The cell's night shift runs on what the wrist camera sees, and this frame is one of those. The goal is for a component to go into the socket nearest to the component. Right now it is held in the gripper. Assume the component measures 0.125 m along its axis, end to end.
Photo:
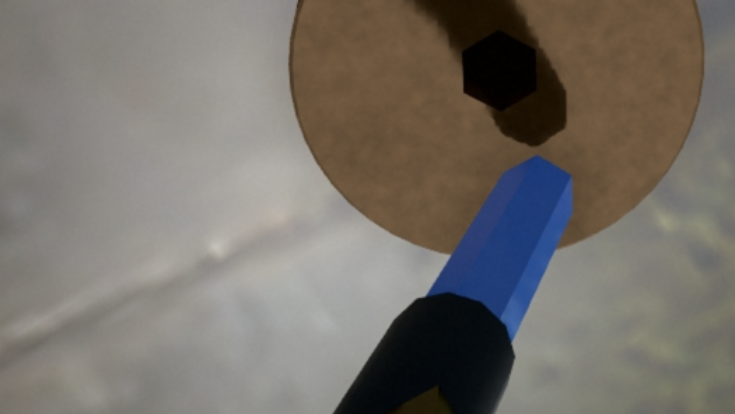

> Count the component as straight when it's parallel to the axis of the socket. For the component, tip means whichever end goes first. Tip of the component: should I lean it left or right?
Left.

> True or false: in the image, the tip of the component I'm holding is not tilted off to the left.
True

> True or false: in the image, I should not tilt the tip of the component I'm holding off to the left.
False

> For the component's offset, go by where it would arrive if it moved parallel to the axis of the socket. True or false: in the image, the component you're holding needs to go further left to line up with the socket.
True

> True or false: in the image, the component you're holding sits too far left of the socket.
False

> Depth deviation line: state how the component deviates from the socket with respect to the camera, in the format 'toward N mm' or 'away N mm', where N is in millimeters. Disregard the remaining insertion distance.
away 11.0 mm

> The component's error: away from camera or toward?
Away from the camera.

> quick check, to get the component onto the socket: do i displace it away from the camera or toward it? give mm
toward the camera, 11.0 mm

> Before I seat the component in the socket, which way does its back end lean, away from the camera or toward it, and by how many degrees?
Toward the camera, by 5 degrees.

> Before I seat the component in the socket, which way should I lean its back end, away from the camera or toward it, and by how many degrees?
Away from the camera, by 5 degrees.
